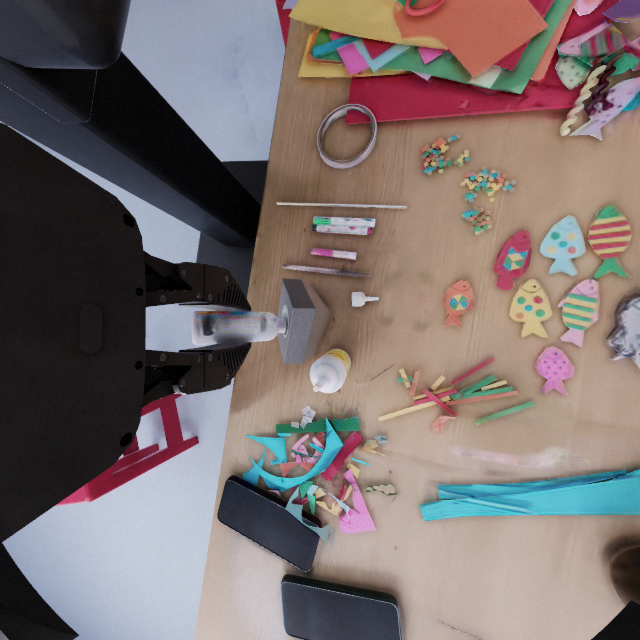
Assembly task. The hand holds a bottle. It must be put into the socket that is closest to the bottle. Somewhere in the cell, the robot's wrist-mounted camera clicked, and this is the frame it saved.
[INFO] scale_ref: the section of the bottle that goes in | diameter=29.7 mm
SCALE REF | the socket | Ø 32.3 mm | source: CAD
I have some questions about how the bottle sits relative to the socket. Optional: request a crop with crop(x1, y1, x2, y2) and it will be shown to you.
crop(190, 250, 360, 420)
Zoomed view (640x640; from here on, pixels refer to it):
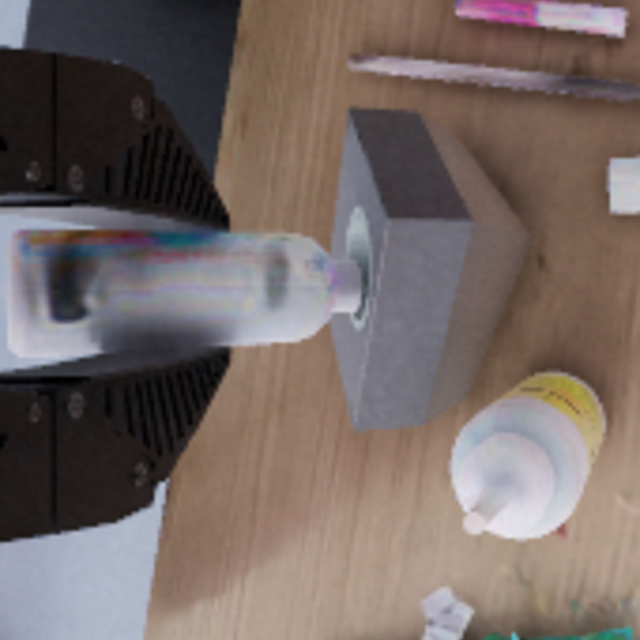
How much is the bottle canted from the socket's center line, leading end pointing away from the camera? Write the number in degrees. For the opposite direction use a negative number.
11
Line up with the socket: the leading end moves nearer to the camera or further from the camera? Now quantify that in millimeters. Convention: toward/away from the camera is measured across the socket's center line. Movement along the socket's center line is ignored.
Unclear from this view: probably between 7.0 mm nearer and 17.0 mm further. A closer look or another angle would help.
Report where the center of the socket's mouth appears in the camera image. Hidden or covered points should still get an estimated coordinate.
(357, 267)
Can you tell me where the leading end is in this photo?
(351, 285)
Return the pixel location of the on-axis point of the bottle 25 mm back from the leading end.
(267, 287)
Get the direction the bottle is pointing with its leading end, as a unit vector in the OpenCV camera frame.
[0.85, 0.00, 0.53]
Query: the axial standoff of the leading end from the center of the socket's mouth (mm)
3.5
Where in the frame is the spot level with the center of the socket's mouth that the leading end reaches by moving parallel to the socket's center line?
(363, 285)
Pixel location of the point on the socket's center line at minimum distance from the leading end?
(346, 267)
